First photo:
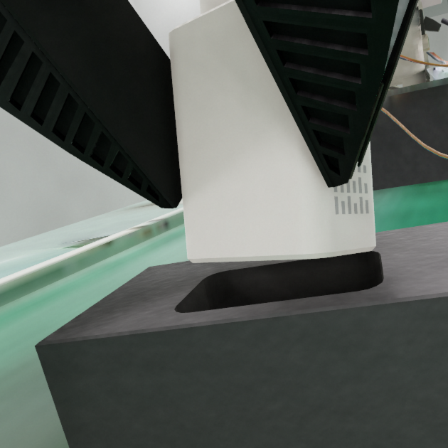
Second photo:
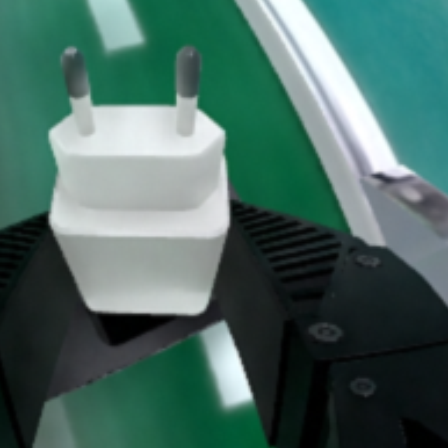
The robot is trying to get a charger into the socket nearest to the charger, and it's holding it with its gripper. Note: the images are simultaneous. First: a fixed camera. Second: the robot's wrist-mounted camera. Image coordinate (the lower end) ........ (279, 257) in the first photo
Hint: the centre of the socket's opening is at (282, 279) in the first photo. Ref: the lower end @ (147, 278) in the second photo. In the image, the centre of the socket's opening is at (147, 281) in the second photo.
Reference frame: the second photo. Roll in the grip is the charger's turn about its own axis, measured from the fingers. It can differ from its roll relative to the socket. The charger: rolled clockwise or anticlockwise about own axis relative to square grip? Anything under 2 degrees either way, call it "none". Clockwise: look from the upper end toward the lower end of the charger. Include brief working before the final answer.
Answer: Across its lower end, its midline runs from (88, 276) to (207, 279)
Square in the fingers, that would run from (87, 281) to (207, 274)
So it's rolled about 5° clockwise
So: Clockwise
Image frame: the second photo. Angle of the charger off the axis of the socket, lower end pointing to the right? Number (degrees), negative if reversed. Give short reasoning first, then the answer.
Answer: Lower end at (147, 278)
50 mm back along its center line: (140, 190)
If it were straight, that would be at (143, 234)
The difference has a component of 3.4 px to the left
At about 4.56 px/mm, that's 3.4 / 4.56 = 0.7 mm
Its upper end leans asin(0.7 / 50) = 1° that way, so its lower end points to the right
So: 1
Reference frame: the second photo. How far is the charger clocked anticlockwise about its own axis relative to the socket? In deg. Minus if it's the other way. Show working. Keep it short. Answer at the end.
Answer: Across its lower end, its midline runs from (88, 276) to (207, 279)
Matched to the socket, that would run from (92, 302) to (200, 254)
So it's rolled about 28° clockwise
So: -28
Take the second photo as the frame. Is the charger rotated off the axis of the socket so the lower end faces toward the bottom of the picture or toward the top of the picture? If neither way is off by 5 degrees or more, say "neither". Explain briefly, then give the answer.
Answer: Lower end at (147, 278)
50 mm back along its center line: (140, 190)
If it were straight, that would be at (143, 234)
The difference has a component of 46.5 px toward the top of the picture
At about 4.3 px/mm, that's 46.5 / 4.3 = 10.8 mm
Its upper end leans asin(10.8 / 50) = 12° that way, so its lower end points toward the bottom of the picture
So: Down
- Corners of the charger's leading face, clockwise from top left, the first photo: (179, 264), (251, 256), (383, 250), (321, 260)
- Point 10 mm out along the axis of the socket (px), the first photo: (274, 236)
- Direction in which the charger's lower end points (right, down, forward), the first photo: [0.07, 0.99, 0.07]
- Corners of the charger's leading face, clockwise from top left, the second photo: (91, 242), (206, 245), (207, 316), (84, 312)
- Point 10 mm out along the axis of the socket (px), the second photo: (146, 275)
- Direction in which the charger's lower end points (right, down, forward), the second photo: [0.04, 0.47, 0.88]
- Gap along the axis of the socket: 5.1 mm
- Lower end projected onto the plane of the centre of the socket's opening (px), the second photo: (147, 280)
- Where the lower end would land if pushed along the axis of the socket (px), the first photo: (283, 278)
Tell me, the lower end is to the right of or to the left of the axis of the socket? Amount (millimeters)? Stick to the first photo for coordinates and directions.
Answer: 0.3 mm right
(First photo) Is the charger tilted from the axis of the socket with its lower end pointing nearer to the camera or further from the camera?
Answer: Nearer
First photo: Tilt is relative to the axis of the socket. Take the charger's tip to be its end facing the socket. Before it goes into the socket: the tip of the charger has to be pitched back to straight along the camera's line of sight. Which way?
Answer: Away from the lens
